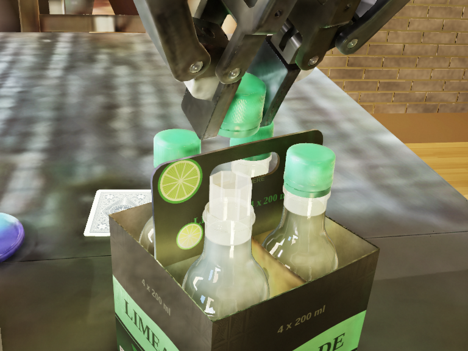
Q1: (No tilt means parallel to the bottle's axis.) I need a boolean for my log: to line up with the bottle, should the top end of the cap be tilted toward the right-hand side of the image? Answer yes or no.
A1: no
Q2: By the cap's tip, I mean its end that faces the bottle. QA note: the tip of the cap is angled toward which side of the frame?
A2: Left
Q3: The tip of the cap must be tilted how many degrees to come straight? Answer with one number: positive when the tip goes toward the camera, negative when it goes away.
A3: +8°
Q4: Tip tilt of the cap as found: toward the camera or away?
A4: As found, the tip is tilted 8° away from the camera.
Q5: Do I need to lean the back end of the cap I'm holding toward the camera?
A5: No.
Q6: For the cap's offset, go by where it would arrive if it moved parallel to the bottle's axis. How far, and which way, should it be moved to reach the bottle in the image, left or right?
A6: 0.8 mm right
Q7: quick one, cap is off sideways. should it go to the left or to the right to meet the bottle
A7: to the right
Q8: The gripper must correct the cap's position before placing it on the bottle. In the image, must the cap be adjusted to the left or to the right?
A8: To the right
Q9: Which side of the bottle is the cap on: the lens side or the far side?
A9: the far side
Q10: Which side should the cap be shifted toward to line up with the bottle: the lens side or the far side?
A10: the lens side
